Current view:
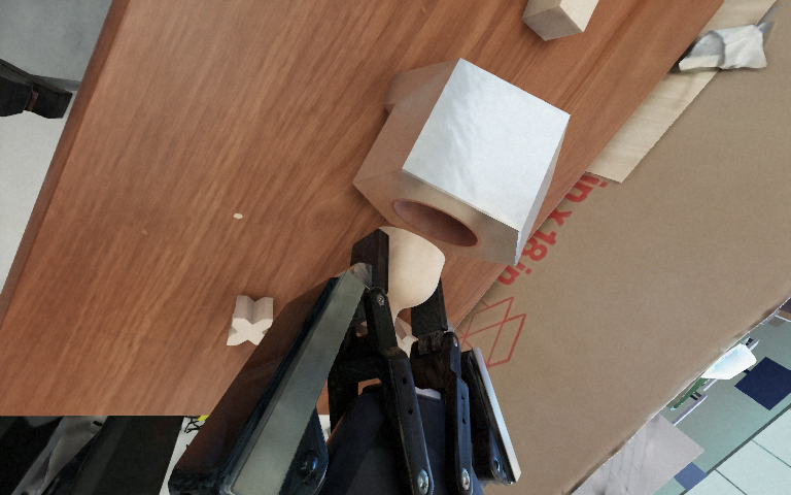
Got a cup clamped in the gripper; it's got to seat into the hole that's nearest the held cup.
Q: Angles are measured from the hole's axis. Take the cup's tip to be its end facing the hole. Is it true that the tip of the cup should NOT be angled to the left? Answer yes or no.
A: yes

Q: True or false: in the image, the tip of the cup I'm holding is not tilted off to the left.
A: False

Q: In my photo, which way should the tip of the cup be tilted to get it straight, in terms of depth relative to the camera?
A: Toward the camera

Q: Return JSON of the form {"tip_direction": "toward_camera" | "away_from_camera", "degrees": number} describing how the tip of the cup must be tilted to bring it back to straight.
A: {"tip_direction": "toward_camera", "degrees": 9}

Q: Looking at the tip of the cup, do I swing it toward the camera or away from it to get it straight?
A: Toward

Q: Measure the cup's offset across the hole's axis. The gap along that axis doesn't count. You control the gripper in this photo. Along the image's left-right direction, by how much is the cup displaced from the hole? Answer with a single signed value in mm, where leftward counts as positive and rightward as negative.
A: +7.3 mm

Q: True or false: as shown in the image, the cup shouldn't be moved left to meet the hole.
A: True

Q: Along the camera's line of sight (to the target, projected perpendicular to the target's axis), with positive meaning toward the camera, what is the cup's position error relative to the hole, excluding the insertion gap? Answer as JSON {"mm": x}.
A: {"mm": -18.9}

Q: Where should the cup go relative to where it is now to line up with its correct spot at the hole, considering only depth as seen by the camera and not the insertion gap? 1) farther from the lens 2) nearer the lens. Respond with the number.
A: 2

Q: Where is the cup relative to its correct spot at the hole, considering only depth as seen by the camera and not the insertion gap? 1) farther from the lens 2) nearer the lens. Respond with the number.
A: 1
